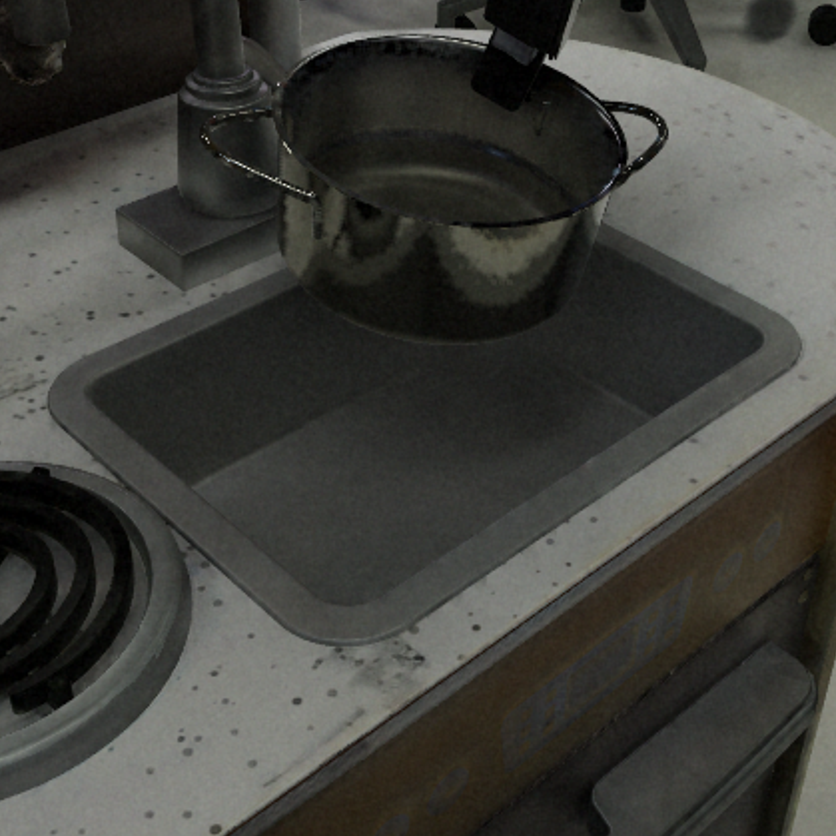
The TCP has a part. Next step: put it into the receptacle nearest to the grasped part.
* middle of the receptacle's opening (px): x=440, y=360
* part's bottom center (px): x=429, y=258
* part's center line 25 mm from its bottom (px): x=438, y=205
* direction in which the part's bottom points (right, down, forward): [-0.16, 0.77, 0.62]
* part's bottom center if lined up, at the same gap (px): x=441, y=288
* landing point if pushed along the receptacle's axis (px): x=429, y=328
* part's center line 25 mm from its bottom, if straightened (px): x=429, y=201
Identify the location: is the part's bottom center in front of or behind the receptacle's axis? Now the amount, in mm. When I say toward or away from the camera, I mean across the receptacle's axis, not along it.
21 mm behind
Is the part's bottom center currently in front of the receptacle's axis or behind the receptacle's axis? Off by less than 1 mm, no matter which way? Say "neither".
behind
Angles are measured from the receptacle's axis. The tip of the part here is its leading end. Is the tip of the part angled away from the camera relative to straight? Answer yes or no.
yes
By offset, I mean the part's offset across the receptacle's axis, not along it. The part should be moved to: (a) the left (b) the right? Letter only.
b
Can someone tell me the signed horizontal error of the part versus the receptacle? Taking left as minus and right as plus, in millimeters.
-5 mm
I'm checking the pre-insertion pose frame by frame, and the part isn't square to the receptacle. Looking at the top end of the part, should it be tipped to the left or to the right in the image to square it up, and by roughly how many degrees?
To the left, about 7.4°
